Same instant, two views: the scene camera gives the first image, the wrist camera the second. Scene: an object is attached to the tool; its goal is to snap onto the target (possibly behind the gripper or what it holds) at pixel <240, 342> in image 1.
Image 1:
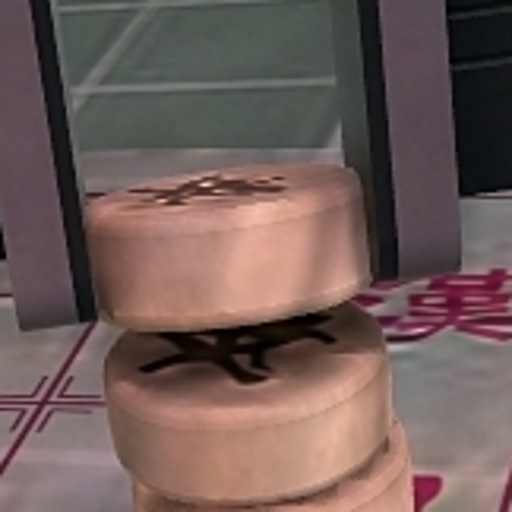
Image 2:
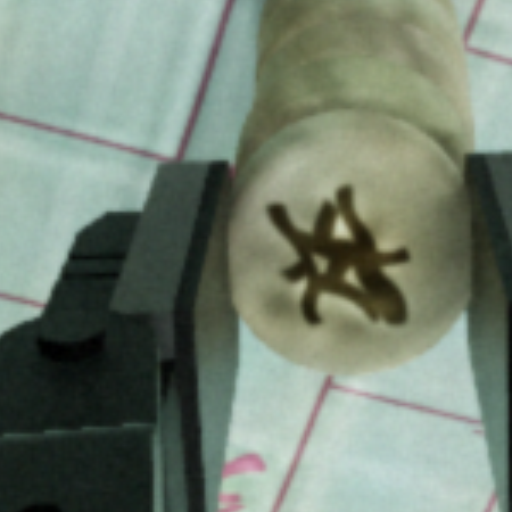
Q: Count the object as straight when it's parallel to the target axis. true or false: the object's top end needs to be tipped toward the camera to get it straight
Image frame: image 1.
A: true
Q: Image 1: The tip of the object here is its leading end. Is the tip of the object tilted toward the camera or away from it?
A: toward
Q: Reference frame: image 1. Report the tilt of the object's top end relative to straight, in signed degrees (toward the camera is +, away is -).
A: -15°
